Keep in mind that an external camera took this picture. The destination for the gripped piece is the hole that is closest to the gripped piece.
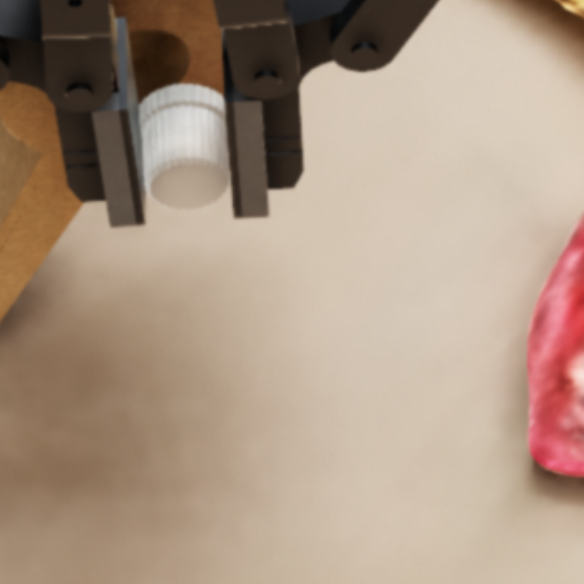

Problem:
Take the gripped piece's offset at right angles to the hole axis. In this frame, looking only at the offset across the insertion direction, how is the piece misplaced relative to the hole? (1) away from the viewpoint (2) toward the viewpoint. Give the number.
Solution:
1
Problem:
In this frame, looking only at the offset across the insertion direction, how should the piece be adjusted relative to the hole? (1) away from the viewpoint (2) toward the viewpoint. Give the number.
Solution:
2
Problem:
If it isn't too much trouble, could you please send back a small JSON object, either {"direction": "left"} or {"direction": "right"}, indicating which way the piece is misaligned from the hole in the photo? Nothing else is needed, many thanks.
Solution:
{"direction": "right"}
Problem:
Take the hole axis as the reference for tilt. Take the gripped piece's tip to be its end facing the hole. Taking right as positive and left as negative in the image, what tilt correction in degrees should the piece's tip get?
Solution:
-12.1°
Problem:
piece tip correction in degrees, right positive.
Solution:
-12.1
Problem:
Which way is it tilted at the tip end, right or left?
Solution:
right
